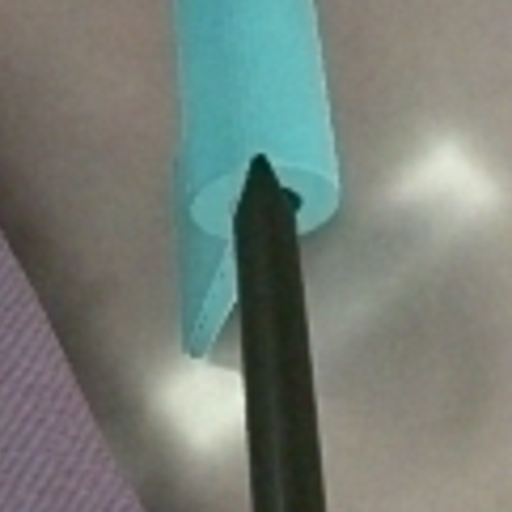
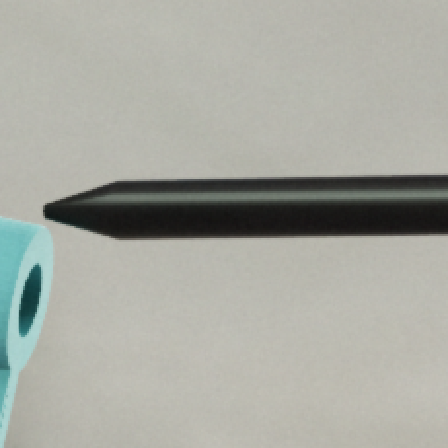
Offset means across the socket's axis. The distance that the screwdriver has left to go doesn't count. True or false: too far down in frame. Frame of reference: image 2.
False

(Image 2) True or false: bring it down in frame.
True

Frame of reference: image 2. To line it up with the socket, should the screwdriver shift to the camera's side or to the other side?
the other side

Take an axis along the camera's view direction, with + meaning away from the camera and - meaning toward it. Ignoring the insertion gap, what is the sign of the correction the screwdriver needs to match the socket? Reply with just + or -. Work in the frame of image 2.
+

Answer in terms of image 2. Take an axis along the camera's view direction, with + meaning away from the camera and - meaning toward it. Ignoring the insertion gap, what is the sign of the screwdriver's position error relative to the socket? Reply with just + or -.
-

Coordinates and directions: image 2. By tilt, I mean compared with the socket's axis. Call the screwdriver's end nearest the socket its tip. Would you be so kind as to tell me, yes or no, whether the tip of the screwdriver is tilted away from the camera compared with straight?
Yes

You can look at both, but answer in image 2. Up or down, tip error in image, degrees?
Down 12°
